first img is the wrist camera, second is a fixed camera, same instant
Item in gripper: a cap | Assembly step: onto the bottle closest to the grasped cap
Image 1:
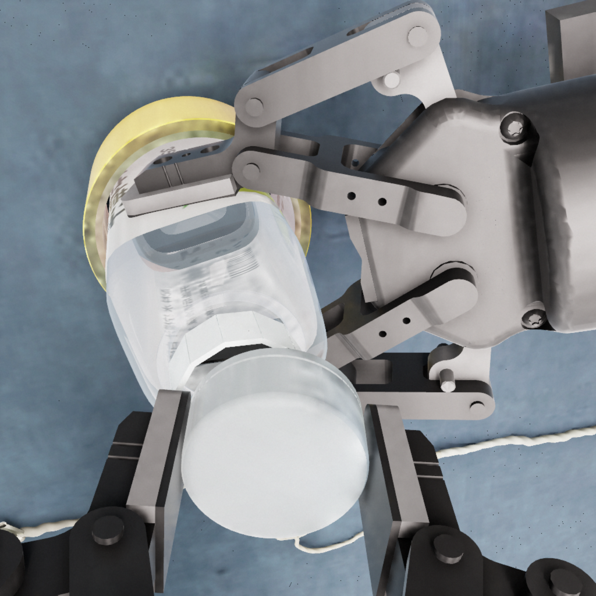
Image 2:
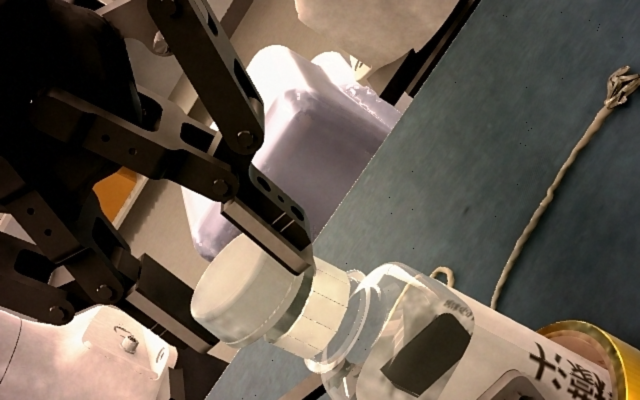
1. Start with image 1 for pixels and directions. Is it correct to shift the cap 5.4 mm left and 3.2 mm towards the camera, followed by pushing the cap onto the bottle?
Not yet. Tilt the cap's rear end 12 degrees right, pivoting on its leading end. Then make that move, and push it straight on.
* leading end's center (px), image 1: [275, 420]
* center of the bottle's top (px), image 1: [246, 402]
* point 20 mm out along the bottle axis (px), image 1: [260, 454]
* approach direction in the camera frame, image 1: [-0.22, -0.42, 0.88]
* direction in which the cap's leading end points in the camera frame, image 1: [-0.03, -0.48, 0.88]
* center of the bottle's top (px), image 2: [288, 298]
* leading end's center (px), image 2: [264, 300]
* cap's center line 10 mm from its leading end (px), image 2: [244, 284]
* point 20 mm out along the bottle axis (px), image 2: [240, 274]
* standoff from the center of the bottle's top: 5.9 mm
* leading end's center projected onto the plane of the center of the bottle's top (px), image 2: [278, 307]
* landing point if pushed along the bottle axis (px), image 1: [270, 406]
